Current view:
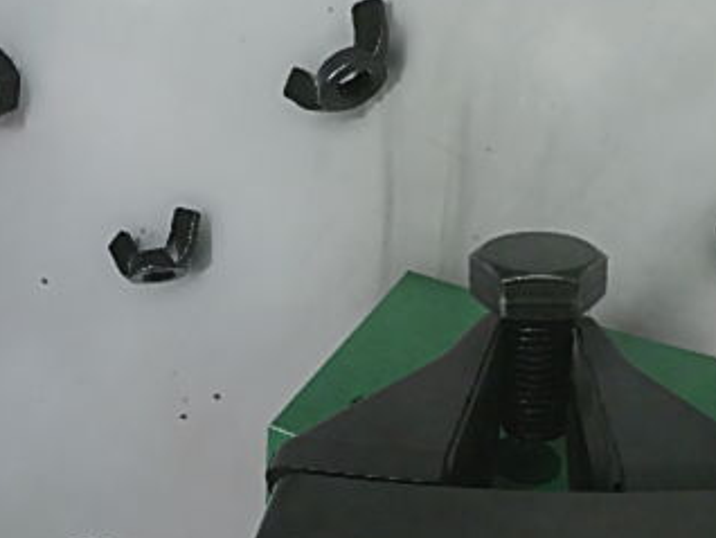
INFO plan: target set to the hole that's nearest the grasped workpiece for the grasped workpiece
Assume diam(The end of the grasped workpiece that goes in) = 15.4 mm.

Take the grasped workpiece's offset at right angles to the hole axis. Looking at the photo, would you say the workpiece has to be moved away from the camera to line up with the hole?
Yes
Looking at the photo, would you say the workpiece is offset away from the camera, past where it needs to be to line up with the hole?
No
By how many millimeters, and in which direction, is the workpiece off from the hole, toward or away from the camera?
2.3 mm toward the camera
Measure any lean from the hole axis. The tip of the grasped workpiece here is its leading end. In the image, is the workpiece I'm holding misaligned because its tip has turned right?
Yes
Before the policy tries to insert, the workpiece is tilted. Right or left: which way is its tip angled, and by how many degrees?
Right, 12 degrees
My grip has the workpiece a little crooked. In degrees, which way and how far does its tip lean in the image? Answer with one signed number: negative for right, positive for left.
-12°
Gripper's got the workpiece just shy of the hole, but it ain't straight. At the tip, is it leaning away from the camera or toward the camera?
Toward
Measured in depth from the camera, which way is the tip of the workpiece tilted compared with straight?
Toward the camera
